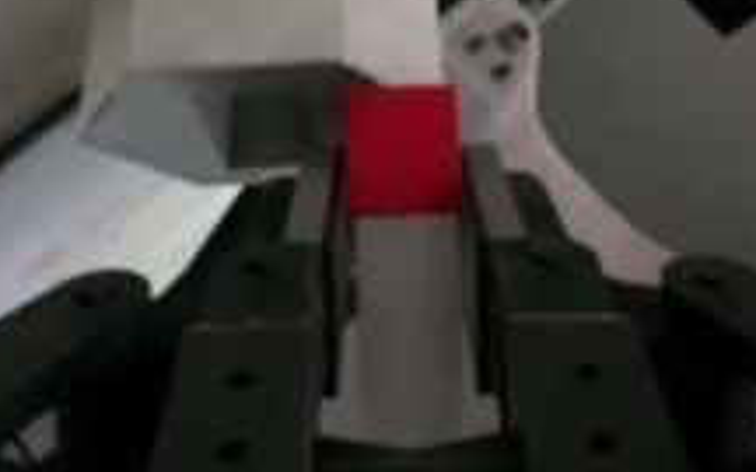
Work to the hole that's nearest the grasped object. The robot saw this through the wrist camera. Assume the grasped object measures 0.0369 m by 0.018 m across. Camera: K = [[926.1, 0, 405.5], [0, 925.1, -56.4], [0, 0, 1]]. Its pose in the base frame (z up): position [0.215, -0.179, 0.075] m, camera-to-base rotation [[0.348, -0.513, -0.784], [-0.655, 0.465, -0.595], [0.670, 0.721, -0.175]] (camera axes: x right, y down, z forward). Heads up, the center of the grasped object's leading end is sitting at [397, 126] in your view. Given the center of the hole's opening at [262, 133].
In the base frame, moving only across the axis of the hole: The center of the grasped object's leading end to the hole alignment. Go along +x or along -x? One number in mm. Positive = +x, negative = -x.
-11.9
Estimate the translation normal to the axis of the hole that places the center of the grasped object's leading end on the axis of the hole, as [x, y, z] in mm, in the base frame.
[-11.9, 16.0, -14.5]
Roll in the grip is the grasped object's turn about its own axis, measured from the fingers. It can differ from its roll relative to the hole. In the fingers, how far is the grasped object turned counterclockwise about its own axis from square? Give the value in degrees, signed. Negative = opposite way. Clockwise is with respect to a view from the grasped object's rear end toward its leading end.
-1
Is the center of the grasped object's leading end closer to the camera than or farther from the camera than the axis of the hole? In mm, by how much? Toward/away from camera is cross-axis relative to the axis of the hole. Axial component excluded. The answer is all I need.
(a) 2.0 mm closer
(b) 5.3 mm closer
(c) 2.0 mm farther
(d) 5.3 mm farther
b
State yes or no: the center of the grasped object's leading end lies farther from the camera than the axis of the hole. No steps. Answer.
no
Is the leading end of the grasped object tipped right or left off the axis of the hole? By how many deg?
right, 1°
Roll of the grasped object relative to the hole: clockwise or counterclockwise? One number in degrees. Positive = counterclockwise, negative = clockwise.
-2
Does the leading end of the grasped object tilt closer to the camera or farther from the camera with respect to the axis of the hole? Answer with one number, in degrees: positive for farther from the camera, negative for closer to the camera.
0
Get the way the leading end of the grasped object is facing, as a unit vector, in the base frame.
[0.00, -0.68, -0.73]
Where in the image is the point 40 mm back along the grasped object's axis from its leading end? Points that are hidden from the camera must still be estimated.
[407, 372]
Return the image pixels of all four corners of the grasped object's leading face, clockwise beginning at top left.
[343, 85], [456, 82], [441, 159], [348, 162]
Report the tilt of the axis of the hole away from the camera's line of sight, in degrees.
69°
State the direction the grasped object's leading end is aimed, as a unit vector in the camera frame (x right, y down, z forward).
[-0.04, -0.85, 0.53]
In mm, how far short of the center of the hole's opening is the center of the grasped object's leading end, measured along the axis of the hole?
1.4 mm
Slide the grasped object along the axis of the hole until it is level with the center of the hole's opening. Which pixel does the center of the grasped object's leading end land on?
[397, 118]
